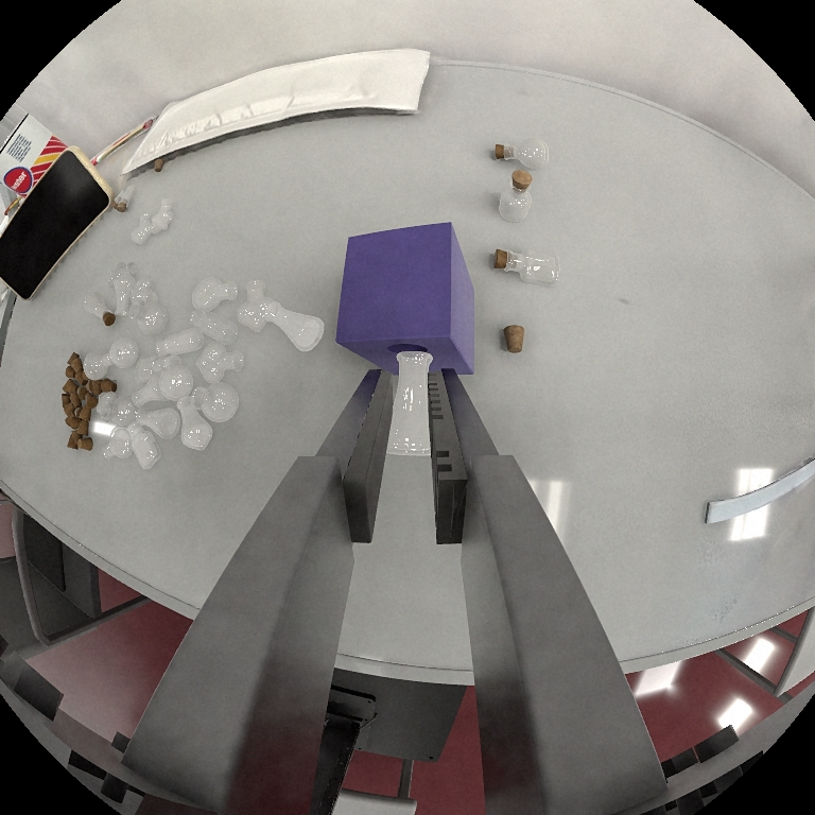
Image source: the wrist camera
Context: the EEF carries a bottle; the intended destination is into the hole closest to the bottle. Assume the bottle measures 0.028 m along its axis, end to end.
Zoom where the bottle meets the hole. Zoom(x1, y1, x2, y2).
zoom(330, 320, 500, 490)
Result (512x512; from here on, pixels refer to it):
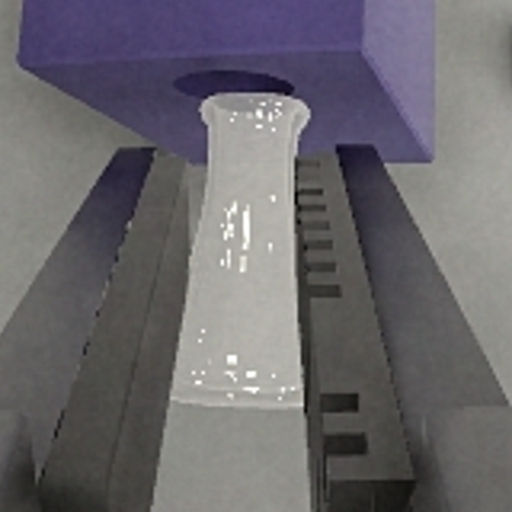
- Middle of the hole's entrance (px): (233,87)
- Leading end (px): (255,103)
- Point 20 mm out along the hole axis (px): (222,288)
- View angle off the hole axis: 75°
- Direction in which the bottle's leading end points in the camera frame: [0.05, -0.99, 0.10]
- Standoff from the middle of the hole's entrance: 2.5 mm
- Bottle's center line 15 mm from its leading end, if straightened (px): (247,260)
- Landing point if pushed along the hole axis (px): (256,77)

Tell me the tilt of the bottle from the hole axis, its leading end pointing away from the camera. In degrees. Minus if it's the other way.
0

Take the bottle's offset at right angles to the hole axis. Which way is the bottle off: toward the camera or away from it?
Toward the camera, 4.0 mm.
